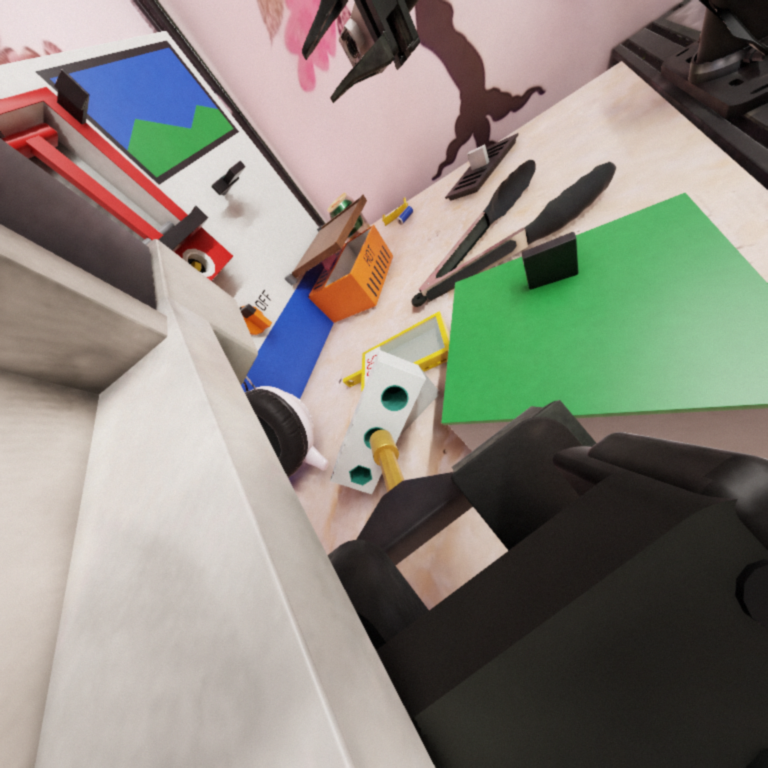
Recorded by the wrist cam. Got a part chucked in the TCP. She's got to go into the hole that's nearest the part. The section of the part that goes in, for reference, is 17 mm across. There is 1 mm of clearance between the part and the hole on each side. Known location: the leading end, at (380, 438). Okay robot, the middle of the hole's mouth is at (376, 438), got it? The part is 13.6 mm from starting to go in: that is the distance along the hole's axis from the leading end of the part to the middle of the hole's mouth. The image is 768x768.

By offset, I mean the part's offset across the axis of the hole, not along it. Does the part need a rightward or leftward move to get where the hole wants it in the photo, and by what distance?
Leftward, 3.0 mm
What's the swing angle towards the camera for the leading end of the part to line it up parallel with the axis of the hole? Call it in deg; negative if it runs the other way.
0
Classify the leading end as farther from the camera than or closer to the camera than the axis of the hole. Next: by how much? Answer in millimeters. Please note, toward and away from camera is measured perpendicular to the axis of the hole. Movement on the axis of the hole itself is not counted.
8.1 mm closer
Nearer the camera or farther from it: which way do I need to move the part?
Farther from it.
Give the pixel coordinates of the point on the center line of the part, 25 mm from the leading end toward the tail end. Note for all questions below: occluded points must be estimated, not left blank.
(387, 458)
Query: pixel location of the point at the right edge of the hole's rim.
(388, 439)
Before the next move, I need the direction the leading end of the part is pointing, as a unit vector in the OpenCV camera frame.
[-0.18, -0.30, 0.94]
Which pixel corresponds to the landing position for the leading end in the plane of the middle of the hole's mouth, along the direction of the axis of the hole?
(380, 429)
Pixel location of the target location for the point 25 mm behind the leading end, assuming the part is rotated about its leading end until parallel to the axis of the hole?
(380, 459)
